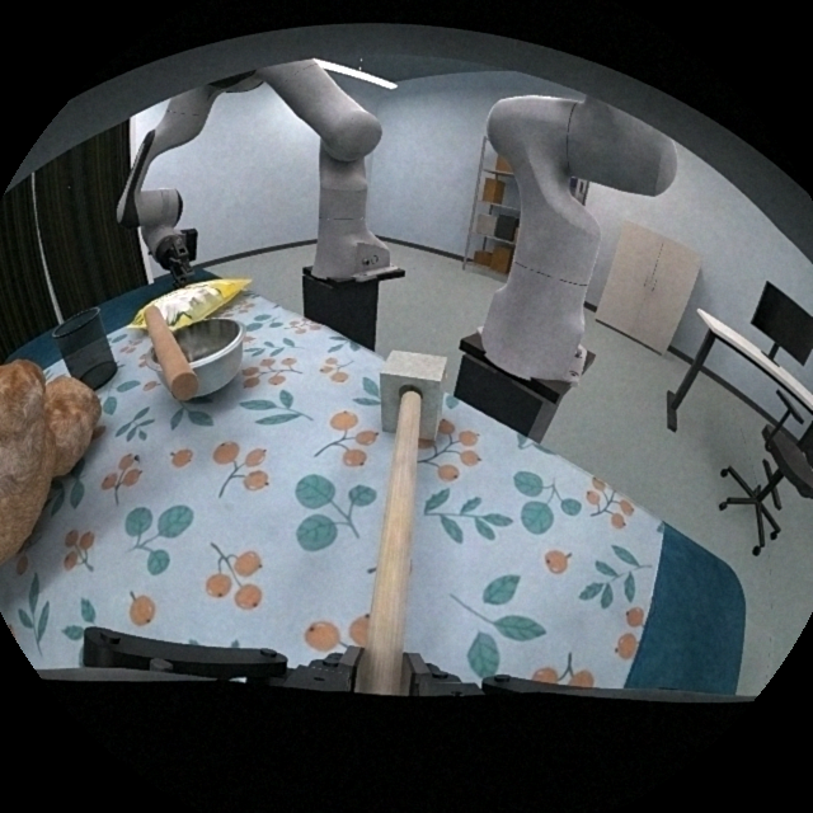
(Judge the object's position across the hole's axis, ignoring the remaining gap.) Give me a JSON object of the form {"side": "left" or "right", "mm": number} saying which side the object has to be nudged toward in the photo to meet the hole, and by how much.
{"side": "left", "mm": 2}

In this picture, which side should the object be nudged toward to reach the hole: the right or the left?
It should be nudged toward the left.

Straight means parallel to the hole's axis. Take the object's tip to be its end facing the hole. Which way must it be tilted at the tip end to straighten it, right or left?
right

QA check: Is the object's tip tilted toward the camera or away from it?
The tip is tilted 6° away from the camera.

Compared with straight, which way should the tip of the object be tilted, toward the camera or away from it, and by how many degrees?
Toward the camera, 6°

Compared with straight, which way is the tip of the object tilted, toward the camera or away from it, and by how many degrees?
Away from the camera, 6°
